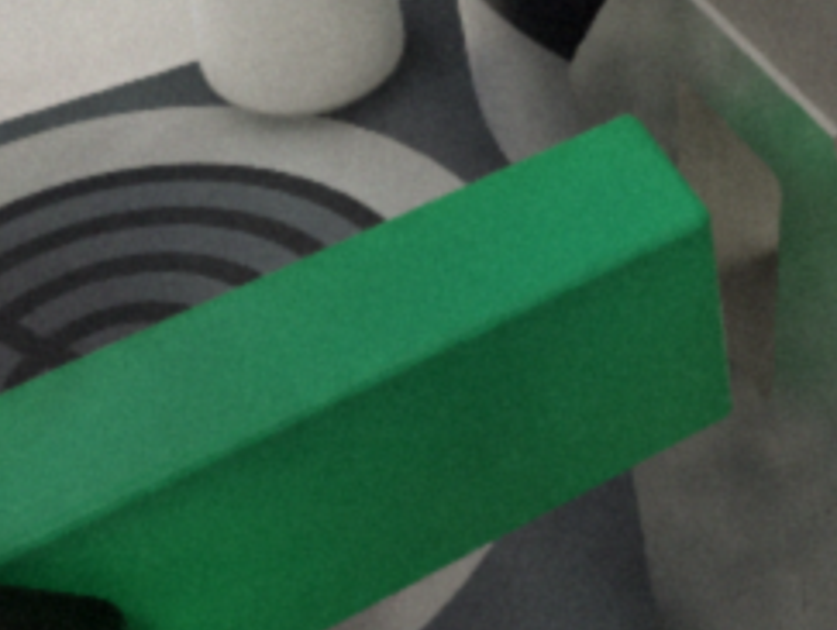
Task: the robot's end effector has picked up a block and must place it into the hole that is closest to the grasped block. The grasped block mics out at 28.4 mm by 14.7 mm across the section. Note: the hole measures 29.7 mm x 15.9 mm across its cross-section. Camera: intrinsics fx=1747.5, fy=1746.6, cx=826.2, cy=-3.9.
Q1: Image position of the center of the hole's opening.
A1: [725, 245]
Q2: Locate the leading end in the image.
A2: [687, 265]
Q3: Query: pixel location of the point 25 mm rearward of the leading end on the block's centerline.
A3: [424, 394]
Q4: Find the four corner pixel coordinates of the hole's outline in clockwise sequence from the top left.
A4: [676, 72], [781, 180], [771, 408], [679, 298]
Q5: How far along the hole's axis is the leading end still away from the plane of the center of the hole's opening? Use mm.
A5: 4 mm
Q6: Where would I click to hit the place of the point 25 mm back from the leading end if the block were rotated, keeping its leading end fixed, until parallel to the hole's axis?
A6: [429, 392]
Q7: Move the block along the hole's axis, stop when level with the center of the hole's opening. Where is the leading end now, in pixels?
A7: [726, 245]
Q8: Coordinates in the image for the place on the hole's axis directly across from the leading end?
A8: [686, 264]
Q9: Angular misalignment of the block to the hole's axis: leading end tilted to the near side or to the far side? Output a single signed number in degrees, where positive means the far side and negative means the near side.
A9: -6.9
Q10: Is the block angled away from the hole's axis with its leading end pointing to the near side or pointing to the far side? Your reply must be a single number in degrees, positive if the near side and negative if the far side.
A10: +6.9
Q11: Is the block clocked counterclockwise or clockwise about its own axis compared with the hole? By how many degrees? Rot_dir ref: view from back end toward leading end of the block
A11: 0.1° clockwise
